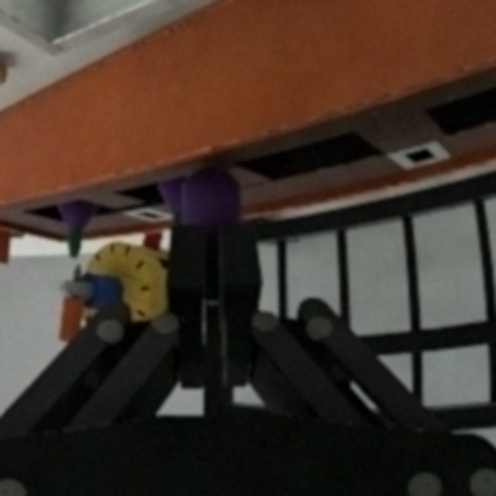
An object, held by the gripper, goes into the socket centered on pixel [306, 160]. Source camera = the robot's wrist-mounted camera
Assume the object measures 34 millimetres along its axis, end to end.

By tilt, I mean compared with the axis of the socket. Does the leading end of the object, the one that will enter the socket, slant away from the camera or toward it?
away
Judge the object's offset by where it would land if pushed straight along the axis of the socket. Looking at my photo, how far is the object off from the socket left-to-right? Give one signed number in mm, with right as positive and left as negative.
-25 mm
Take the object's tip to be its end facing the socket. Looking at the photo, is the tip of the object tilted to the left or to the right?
To the left.
